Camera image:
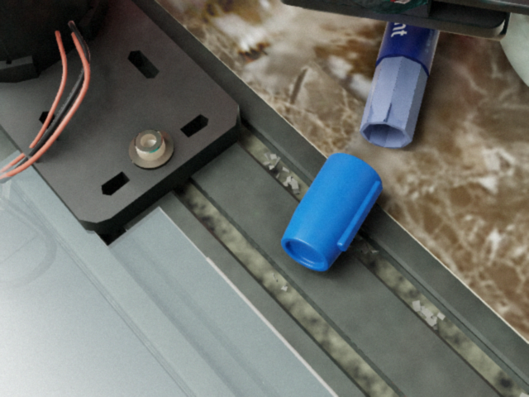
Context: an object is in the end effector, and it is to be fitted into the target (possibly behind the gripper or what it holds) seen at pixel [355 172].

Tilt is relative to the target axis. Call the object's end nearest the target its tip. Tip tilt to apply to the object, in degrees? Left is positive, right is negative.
+14°

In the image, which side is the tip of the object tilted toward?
Right

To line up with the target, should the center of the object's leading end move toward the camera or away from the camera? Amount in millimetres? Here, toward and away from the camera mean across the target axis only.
toward, 2.7 mm

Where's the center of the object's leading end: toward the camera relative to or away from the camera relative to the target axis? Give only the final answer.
away

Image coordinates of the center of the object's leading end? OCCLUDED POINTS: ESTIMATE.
(385, 135)

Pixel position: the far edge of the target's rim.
(348, 184)

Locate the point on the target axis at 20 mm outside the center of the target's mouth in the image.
(382, 129)

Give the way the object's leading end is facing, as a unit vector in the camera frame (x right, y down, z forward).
[-0.28, 0.87, -0.41]

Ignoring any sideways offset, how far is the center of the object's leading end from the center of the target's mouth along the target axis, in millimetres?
20.1 mm

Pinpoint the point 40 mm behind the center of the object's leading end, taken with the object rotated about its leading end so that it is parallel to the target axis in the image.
(434, 55)

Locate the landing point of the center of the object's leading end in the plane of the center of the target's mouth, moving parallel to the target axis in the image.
(358, 179)

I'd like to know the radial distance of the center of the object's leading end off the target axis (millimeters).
3.4 mm
